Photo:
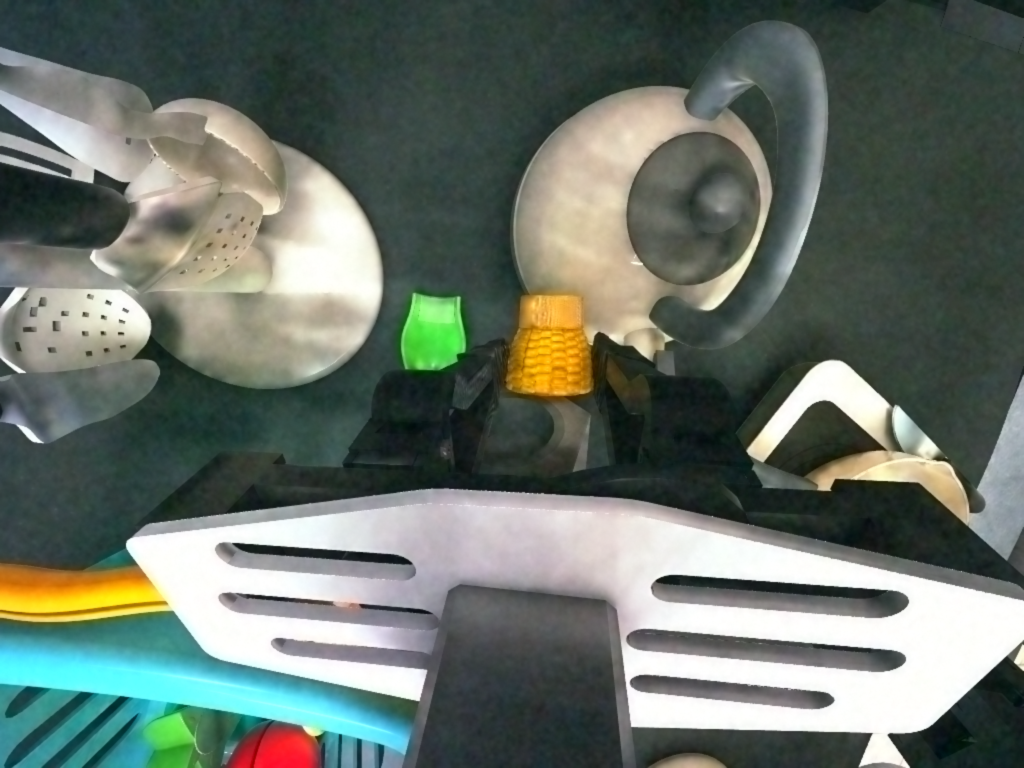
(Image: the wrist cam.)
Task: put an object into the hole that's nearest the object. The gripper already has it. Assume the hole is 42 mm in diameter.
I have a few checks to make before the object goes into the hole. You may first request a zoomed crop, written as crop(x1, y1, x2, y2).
crop(380, 210, 650, 480)
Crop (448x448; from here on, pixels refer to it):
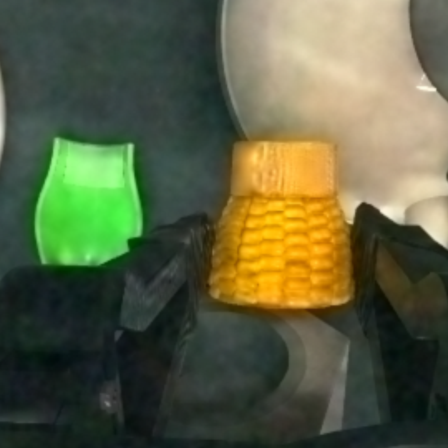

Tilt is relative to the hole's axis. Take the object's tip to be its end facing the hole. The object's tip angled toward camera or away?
toward

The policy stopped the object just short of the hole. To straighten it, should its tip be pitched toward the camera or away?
Its tip should be pitched away from the camera.

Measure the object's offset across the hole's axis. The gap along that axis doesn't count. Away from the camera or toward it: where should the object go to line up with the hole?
Away from it

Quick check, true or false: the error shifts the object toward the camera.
True

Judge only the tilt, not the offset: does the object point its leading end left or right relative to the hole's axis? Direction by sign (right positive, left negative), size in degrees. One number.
-3

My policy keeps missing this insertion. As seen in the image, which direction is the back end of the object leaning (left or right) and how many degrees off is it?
Right, 3 degrees

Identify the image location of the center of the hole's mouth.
(216, 357)

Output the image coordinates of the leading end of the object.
(280, 295)

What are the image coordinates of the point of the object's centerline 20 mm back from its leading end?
(282, 219)

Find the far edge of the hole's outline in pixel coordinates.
(217, 311)

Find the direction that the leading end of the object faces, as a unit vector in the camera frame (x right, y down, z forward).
[-0.01, 0.98, 0.19]

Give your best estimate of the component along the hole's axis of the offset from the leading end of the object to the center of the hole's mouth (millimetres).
23.5

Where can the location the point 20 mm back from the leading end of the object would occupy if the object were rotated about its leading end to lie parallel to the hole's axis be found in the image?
(281, 231)

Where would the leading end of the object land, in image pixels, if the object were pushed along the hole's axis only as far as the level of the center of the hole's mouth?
(280, 359)

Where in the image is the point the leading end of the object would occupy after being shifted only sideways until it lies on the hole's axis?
(211, 293)

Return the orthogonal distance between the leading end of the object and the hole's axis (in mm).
18.4
